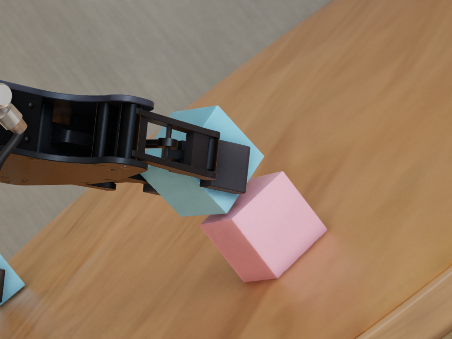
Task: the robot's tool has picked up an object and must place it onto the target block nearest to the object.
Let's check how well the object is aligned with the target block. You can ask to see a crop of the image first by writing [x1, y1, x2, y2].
[110, 60, 310, 260]
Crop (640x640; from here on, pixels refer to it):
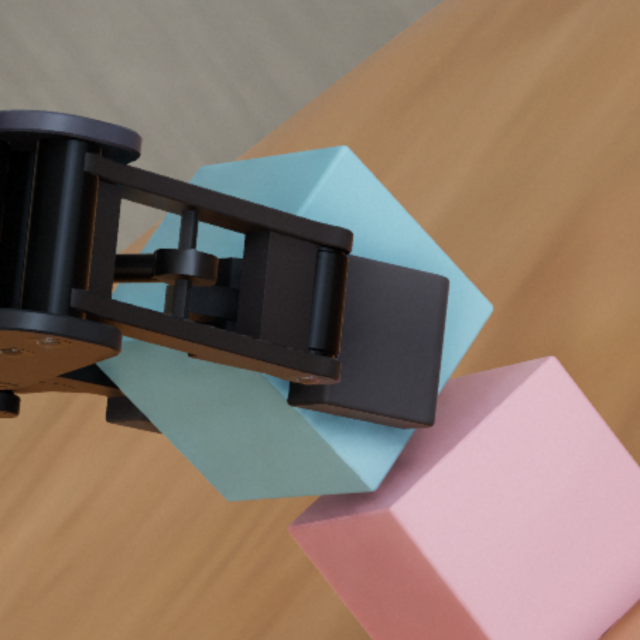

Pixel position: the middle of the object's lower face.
(361, 406)

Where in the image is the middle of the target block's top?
(417, 441)

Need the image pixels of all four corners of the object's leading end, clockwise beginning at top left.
(347, 323), (497, 307), (376, 493), (227, 504)

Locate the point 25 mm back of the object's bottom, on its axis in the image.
(235, 271)

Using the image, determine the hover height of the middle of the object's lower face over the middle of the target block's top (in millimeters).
6.4 mm

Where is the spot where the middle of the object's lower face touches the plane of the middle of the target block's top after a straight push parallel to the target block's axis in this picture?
(392, 446)

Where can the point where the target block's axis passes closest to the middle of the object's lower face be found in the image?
(386, 401)

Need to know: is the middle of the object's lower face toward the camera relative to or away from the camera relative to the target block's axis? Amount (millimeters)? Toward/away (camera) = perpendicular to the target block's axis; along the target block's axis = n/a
Away, 6.4 mm

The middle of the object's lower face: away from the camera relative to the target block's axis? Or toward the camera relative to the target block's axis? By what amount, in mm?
Away, 6.4 mm

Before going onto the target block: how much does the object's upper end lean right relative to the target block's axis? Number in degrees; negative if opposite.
-5

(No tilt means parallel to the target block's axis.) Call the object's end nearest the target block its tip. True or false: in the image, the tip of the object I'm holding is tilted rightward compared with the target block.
True

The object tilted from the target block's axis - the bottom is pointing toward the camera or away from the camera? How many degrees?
Away, 14°

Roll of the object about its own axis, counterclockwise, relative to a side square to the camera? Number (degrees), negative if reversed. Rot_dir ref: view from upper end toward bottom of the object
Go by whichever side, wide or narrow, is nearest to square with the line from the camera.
29

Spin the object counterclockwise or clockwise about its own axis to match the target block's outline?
Clockwise

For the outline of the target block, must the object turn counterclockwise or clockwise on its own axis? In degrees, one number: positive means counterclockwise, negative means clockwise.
-7
